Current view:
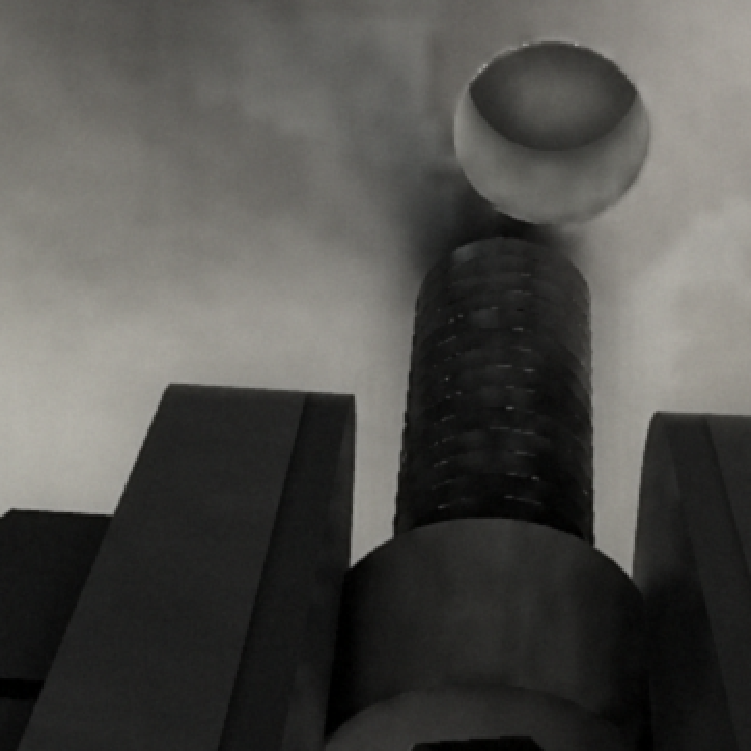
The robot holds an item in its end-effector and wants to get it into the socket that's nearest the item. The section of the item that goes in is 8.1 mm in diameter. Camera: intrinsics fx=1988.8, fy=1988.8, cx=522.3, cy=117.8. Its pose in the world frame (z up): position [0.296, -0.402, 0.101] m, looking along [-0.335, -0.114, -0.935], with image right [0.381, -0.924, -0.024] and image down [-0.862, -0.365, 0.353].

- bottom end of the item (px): (503, 304)
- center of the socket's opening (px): (551, 134)
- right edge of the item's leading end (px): (590, 308)
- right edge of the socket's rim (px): (647, 140)
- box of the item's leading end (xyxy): [416, 234, 590, 370]
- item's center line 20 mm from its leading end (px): (489, 627)
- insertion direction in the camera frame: [0.02, -0.35, 0.94]
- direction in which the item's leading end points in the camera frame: [0.02, -0.55, 0.84]
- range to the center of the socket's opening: 9.3 cm
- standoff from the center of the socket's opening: 2.2 mm
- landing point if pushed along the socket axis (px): (505, 283)
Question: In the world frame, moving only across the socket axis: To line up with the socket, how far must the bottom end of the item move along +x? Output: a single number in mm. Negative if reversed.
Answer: 7.9
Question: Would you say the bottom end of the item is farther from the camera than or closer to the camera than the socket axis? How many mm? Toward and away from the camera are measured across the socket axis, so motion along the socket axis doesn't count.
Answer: farther, 7.8 mm
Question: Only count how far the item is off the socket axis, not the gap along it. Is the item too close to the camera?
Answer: No.
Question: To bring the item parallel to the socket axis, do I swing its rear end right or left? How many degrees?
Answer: left, 1°
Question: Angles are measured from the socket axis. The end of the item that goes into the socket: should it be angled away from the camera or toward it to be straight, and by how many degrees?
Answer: Away from the camera, 12°
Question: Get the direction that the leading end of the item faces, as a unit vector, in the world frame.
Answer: [0.20, 0.09, -0.98]
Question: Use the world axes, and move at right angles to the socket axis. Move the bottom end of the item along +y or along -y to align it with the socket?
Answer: +y
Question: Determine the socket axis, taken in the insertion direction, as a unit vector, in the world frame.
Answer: [0.00, 0.00, -1.00]
